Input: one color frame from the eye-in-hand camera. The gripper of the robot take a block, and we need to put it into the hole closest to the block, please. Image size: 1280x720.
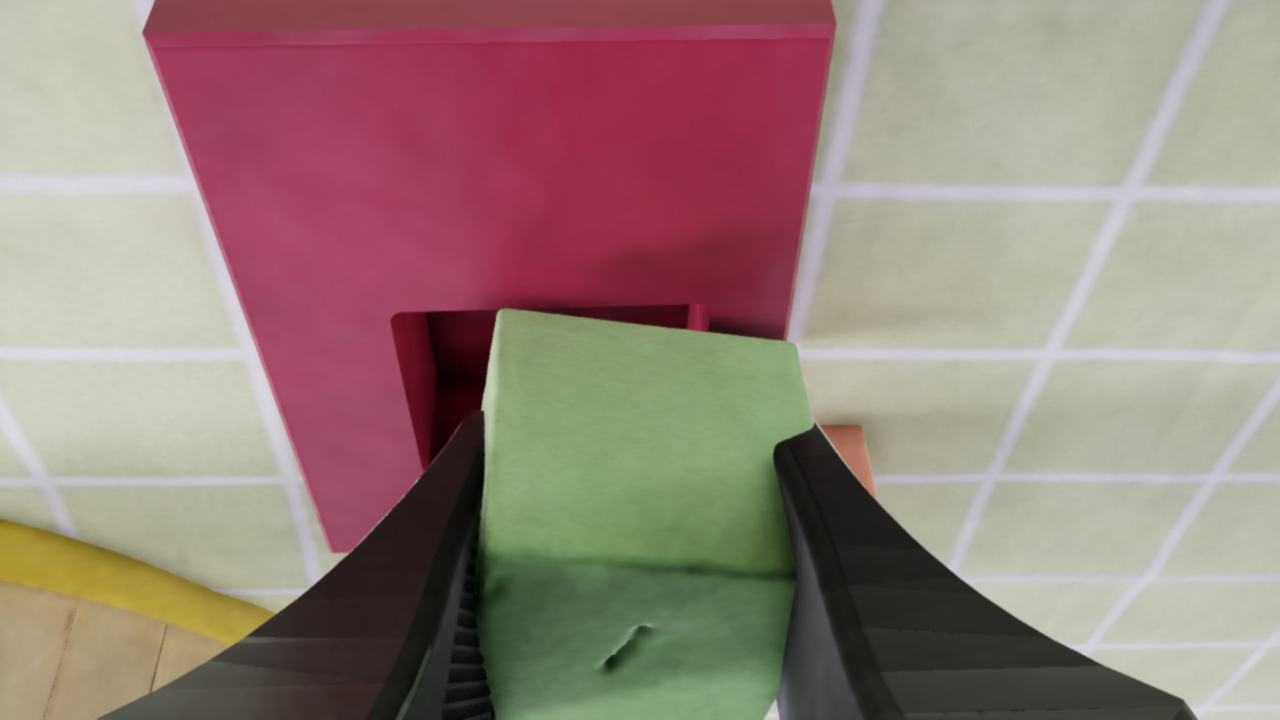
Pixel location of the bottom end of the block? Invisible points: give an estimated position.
(623, 424)
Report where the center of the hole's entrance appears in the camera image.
(556, 405)
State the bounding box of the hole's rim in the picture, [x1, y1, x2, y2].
[386, 304, 710, 489]
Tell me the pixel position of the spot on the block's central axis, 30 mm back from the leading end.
(627, 633)
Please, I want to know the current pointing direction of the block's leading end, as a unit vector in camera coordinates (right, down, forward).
[-0.02, -0.70, 0.71]
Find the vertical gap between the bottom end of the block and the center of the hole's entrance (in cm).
0.75 cm
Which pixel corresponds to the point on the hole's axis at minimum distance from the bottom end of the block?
(555, 451)
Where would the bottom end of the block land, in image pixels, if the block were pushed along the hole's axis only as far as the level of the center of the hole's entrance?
(621, 377)
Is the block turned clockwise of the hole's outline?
Yes.
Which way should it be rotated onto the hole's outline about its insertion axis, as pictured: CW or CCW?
CCW
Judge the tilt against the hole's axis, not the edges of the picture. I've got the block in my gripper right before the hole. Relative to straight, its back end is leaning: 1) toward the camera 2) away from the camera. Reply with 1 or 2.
1
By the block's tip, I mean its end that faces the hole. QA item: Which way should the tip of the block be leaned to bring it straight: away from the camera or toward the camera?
The tip should be leaned 5° toward the camera.
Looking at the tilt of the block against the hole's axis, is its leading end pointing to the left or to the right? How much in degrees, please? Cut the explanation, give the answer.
right, 1°
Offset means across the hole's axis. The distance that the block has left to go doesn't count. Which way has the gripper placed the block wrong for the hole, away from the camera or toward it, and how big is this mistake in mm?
Toward the camera, 5.5 mm.
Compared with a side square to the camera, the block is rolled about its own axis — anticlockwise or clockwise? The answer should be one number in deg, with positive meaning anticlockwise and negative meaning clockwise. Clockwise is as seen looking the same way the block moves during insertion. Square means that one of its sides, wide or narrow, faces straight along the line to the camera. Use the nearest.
-11
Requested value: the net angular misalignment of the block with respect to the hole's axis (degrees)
5°
